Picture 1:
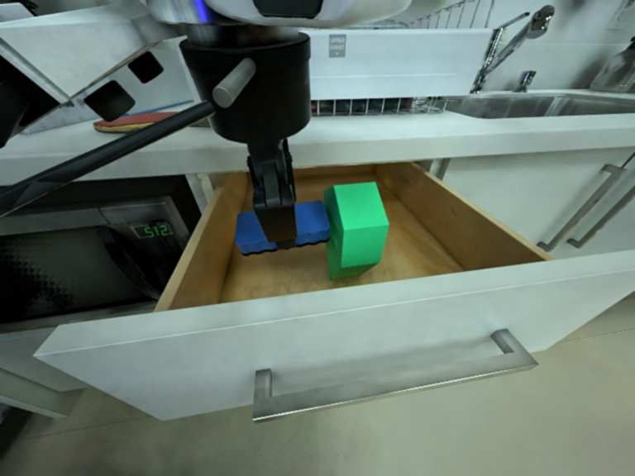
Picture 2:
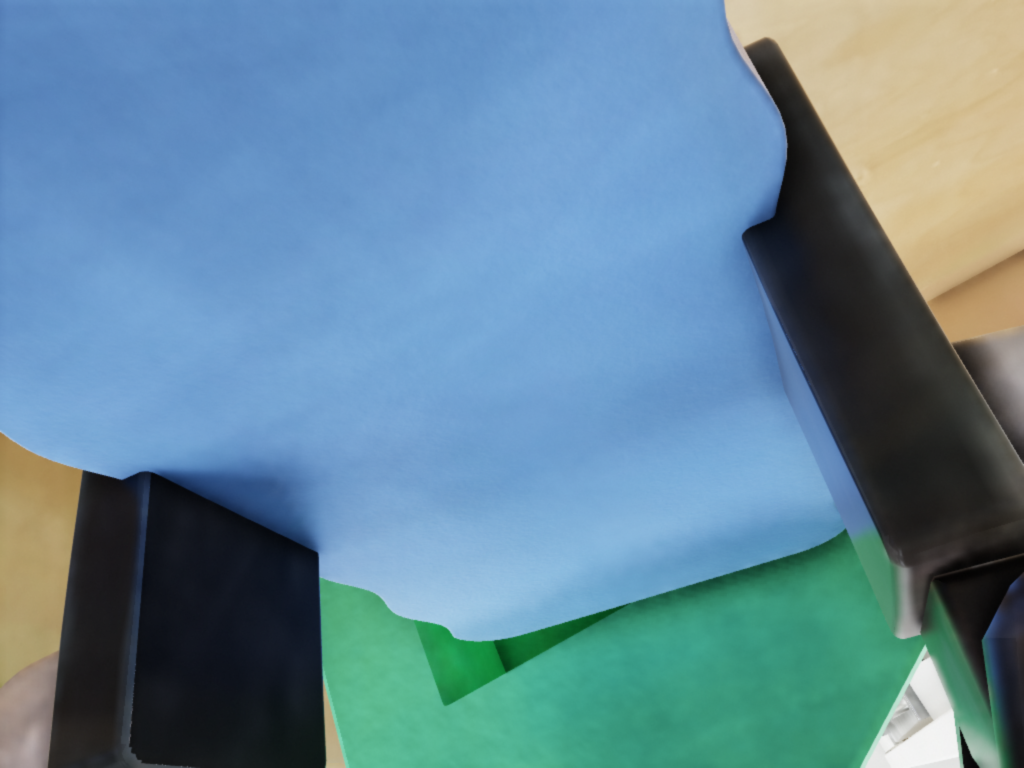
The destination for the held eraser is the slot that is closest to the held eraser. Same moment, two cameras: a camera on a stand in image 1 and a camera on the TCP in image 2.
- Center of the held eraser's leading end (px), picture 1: (327, 219)
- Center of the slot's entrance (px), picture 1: (331, 226)
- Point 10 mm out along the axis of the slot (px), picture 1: (323, 227)
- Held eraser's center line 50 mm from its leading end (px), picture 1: (286, 226)
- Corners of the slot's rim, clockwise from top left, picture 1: (326, 206), (338, 231), (336, 248), (326, 222)
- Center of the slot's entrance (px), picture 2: (570, 543)
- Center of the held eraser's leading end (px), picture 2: (634, 520)
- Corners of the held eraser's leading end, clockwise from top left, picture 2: (479, 498), (766, 398), (827, 547), (501, 642)
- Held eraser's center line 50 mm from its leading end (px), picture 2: (477, 338)
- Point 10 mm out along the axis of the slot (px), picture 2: (547, 525)
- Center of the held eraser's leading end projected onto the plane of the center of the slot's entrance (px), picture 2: (640, 526)
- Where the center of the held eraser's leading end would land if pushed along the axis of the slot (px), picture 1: (329, 219)
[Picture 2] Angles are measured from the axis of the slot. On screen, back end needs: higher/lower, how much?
Lower, 4°
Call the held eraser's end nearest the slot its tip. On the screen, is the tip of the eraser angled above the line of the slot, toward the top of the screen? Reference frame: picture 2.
No
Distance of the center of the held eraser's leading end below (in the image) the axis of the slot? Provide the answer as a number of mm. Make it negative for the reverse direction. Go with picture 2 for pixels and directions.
-1
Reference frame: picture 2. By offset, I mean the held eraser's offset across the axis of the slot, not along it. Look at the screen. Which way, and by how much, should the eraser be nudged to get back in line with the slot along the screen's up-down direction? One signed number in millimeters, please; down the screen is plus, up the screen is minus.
+1 mm
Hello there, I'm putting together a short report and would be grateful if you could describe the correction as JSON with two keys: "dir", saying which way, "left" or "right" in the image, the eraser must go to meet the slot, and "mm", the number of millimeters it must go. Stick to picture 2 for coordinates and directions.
{"dir": "left", "mm": 10}
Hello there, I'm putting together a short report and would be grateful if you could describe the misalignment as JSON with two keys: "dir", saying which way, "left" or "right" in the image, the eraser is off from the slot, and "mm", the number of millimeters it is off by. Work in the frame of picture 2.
{"dir": "right", "mm": 10}
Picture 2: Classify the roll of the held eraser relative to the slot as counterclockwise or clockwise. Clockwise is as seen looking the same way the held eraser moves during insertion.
Clockwise
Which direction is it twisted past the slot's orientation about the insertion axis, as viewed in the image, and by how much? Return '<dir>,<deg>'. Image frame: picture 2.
clockwise,12
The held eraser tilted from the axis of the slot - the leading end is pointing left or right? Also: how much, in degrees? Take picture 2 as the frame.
Right, 1°
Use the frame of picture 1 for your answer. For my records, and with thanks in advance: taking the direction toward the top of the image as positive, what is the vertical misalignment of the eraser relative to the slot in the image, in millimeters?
+8 mm
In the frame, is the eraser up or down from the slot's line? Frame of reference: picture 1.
It's up from the line in the frame.
